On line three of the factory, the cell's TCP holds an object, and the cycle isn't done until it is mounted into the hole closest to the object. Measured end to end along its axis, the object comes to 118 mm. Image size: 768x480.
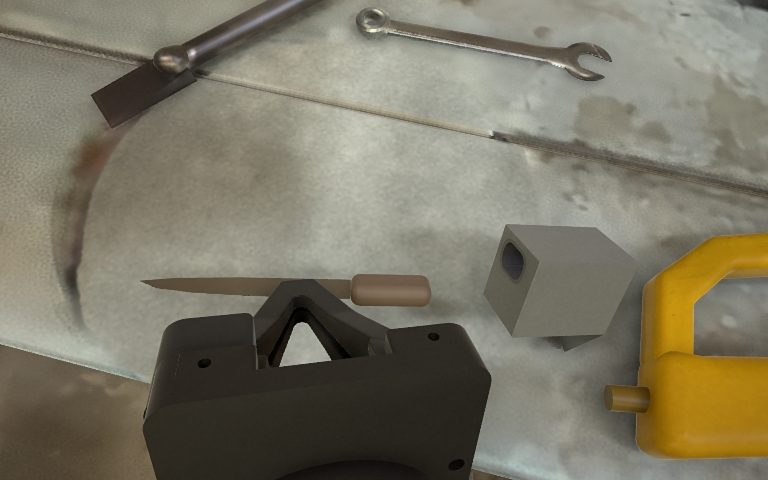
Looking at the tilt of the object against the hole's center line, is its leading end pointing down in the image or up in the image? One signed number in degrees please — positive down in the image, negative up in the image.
+1
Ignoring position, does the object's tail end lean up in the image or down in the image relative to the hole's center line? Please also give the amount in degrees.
1° up
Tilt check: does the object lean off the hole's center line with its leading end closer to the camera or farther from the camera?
Closer
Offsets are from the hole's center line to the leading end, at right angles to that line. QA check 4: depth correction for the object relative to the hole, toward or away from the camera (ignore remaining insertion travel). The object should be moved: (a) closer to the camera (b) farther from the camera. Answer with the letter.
a
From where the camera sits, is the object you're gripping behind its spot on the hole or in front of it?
Behind
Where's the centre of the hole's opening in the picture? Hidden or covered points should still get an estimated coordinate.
(512, 260)
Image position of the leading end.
(430, 291)
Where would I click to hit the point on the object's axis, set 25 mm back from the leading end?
(370, 289)
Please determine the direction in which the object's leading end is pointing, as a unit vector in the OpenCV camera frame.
[1.00, 0.03, 0.06]
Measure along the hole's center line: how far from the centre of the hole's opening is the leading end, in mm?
29 mm
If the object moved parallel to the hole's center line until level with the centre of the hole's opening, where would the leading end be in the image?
(493, 290)
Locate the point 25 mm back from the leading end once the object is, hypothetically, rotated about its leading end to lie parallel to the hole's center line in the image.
(372, 291)
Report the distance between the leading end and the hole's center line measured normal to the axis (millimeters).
20
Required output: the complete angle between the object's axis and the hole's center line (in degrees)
13
